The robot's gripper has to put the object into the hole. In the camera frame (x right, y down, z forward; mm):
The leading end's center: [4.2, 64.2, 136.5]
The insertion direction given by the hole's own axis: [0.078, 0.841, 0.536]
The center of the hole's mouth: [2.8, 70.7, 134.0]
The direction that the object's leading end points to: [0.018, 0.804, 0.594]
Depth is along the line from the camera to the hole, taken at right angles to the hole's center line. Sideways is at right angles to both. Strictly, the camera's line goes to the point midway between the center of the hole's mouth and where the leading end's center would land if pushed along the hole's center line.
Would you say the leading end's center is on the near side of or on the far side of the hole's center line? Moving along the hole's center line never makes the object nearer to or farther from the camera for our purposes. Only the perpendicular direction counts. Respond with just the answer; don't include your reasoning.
Far side

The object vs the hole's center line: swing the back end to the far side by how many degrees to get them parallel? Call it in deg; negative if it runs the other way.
4

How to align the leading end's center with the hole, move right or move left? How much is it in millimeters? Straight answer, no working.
Left, 2.2 mm

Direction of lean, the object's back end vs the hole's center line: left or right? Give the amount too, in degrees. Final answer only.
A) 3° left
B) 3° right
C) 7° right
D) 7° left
B
